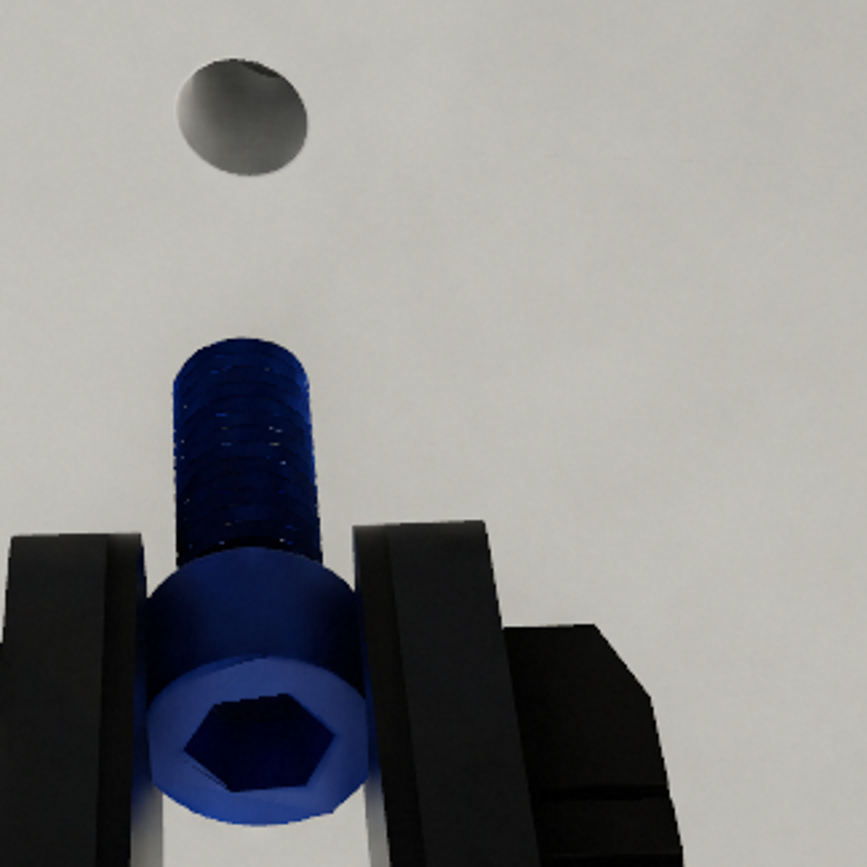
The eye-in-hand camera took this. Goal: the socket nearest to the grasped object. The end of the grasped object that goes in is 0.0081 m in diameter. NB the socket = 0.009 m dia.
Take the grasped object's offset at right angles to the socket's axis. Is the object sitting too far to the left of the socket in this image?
No
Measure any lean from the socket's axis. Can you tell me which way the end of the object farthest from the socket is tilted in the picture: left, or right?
Right
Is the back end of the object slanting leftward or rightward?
It slants rightward.
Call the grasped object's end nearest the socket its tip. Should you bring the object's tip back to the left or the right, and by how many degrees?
The right, 14°
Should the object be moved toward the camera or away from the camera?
away from the camera
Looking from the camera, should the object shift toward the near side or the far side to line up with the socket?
Far side
